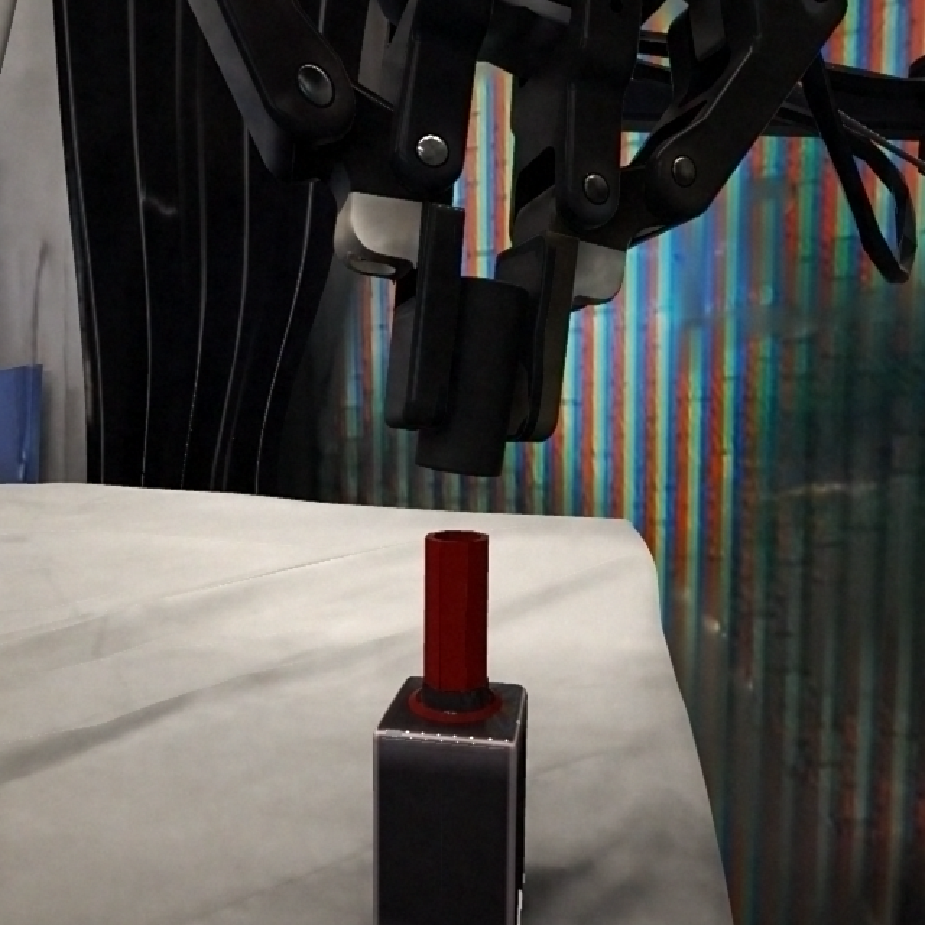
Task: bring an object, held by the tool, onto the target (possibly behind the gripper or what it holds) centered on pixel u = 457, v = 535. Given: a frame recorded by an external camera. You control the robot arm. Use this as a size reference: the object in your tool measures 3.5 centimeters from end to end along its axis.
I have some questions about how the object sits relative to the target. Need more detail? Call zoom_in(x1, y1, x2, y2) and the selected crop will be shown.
zoom_in(260, 270, 700, 710)
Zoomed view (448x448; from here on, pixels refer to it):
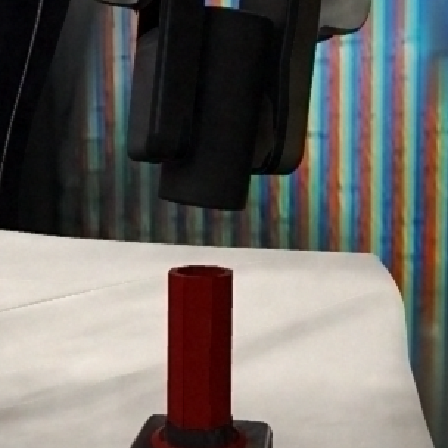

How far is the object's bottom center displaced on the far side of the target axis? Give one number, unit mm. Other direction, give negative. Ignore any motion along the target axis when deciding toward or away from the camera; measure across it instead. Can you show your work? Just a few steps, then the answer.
Bottom at (201, 203), target at (201, 270)
Gap along the axis ≈ 12.7 mm
Pushed straight on, it lands at (201, 270)
Its miss has a component of 0.4 px farther from the camera
Scale that way ≈ 1.01 px/mm
Offset = 0.4 / 1.01 = 0.4 mm
So: 0.4

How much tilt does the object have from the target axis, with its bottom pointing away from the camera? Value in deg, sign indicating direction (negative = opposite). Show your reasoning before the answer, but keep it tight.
If it were straight, the object would be seen about 85° from end-on
It's seen about 84° from end-on
Its tail end leans 85 - 84 = 1° closer to the camera, so its bottom points farther from the camera
So: 1

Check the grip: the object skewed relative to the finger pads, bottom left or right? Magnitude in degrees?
2° left
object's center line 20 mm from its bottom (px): (217, 96)
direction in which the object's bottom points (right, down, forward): [-0.15, 0.99, 0.09]
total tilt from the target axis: 9°
